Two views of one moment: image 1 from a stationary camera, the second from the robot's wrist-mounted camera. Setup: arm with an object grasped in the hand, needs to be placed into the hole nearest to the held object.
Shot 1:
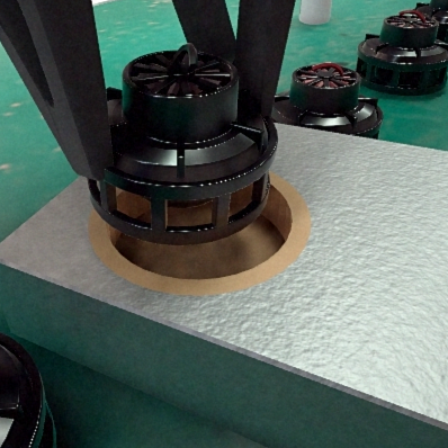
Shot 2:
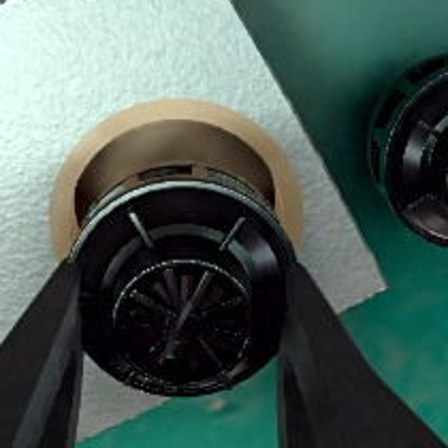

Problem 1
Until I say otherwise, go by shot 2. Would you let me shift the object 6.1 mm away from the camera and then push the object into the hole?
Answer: No. That move goes the wrong way. Swing the object's back end 5° away from the camera, pivoting on its leading end. Shift the object 6.1 mm towards the camera. Then slide it straight in.
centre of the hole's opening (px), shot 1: (198, 212)
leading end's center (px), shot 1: (178, 183)
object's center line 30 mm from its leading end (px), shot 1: (180, 50)
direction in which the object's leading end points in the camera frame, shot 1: [-0.02, 0.81, 0.58]
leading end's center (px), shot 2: (181, 264)
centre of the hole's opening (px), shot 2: (176, 223)
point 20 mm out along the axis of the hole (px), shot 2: (179, 271)
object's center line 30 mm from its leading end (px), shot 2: (183, 337)
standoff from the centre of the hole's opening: 4.6 mm
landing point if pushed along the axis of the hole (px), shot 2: (180, 254)
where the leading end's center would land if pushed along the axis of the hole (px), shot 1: (179, 200)
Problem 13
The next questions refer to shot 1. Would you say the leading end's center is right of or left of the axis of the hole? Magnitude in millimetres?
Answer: left, 3.9 mm
